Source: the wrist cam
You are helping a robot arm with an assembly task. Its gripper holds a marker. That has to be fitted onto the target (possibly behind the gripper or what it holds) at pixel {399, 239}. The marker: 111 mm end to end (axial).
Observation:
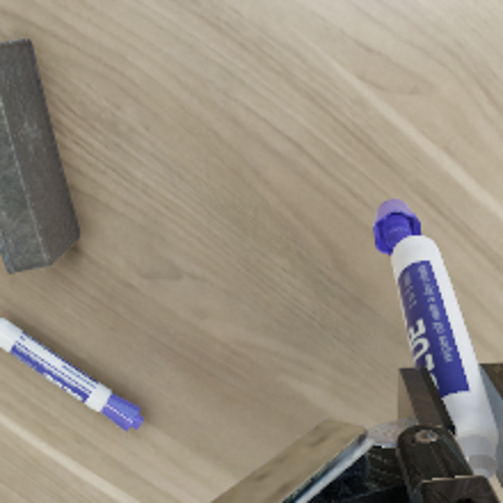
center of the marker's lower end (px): [415, 256]
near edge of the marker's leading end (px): [410, 235]
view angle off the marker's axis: 32°
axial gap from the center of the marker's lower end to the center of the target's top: 14.6 mm
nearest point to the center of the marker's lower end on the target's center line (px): [402, 253]
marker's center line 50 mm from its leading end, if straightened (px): [433, 320]
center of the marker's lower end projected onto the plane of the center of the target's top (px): [411, 241]
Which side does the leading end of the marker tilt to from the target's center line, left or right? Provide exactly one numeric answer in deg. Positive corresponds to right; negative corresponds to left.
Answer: 0
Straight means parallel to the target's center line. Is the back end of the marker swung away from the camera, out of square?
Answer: Yes
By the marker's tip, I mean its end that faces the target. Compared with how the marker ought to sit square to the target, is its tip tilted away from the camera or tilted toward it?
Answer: Toward it
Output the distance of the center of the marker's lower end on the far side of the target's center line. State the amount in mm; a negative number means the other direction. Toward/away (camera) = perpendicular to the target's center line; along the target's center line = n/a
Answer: 2.0
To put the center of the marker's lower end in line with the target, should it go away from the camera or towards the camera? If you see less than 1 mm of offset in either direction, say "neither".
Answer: towards
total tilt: 10°
